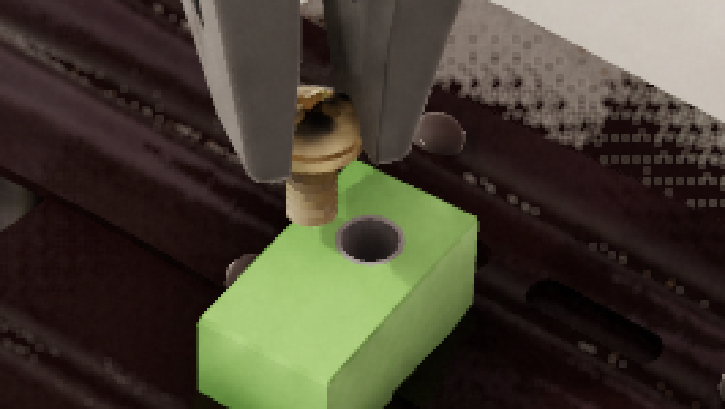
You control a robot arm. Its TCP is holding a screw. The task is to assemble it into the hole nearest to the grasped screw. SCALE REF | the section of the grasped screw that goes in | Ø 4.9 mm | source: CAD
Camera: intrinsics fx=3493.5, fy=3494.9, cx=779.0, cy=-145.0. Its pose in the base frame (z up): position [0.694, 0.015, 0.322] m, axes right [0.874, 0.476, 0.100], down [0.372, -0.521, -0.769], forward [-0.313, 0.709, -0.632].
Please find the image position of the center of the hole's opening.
[370, 240]

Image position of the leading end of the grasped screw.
[312, 214]

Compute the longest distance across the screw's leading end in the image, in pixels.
53

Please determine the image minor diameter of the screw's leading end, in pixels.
33

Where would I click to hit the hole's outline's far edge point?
[370, 218]

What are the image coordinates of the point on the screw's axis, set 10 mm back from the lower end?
[312, 131]

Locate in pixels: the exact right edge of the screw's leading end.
[338, 214]

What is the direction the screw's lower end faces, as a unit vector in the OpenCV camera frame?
[-0.07, 0.84, 0.54]

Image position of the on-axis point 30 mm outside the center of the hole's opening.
[378, 9]

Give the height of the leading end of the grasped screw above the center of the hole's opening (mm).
2.9

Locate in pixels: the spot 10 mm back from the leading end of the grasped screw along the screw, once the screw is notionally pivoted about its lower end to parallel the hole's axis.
[313, 139]

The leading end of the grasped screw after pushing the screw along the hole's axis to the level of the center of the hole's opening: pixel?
[311, 235]

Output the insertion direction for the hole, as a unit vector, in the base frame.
[0.00, 0.00, -1.00]

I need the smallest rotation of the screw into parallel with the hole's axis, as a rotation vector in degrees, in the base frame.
[5, 5, 0]

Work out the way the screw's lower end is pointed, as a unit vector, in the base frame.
[0.08, -0.09, -0.99]

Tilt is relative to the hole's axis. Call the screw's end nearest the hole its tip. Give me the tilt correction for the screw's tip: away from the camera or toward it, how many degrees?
Away from the camera, 7°

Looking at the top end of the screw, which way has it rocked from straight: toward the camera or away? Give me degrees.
Away from the camera, 7°

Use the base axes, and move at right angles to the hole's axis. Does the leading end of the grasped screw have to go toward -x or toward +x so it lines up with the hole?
+x

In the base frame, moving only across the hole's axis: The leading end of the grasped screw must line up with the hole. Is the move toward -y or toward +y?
+y

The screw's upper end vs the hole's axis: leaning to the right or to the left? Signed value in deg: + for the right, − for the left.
-1
